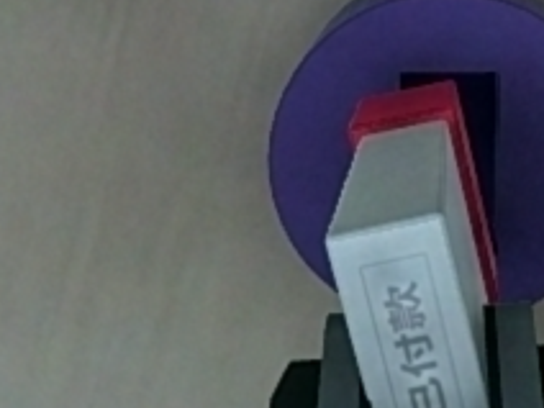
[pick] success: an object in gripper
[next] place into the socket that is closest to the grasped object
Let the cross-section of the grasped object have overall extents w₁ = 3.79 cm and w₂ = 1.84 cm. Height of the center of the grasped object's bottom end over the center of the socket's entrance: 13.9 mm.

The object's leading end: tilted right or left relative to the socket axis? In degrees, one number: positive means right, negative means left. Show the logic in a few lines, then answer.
Leading end at (428, 182)
50 mm back along its center line: (419, 295)
If it were straight, that would be at (424, 303)
The difference has a component of 4.3 px left
At about 7.16 px/mm, that's 4.3 / 7.16 = 0.6 mm
Its rear end leans asin(0.6 / 50) = 1° that way, so its leading end points right
Final answer: +1
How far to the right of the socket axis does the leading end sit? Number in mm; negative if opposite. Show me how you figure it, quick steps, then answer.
Leading end at (428, 182), socket at (448, 167)
Gap along the axis ≈ 13.9 mm
Pushed straight in, it lands at (429, 159)
Its miss has a component of 18.9 px left
Scale that way ≈ 4.82 px/mm
Offset = 18.9 / 4.82 = 3.9 mm
Final answer: -3.9
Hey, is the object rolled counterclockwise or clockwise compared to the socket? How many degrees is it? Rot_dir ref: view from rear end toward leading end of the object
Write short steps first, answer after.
Across its leading end, its midline runs from (382, 191) to (475, 172)
Matched to the socket, that would run from (380, 182) to (476, 181)
So it's rolled about 12° counterclockwise
Final answer: Counterclockwise, 12°
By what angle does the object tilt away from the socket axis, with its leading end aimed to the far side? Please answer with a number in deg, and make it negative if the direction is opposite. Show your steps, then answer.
Leading end at (428, 182)
50 mm back along its center line: (419, 295)
If it were straight, that would be at (424, 303)
The difference has a component of 8.1 px to the near side
At about 6.51 px/mm, that's 8.1 / 6.51 = 1.2 mm
Its rear end leans asin(1.2 / 50) = 1° that way, so its leading end points to the far side
Final answer: +1
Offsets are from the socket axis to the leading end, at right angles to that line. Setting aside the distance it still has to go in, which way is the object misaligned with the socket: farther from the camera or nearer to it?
Nearer
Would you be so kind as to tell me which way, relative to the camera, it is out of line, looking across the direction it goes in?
Toward the camera
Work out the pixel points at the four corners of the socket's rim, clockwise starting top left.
(395, 72), (500, 72), (498, 256), (399, 258)
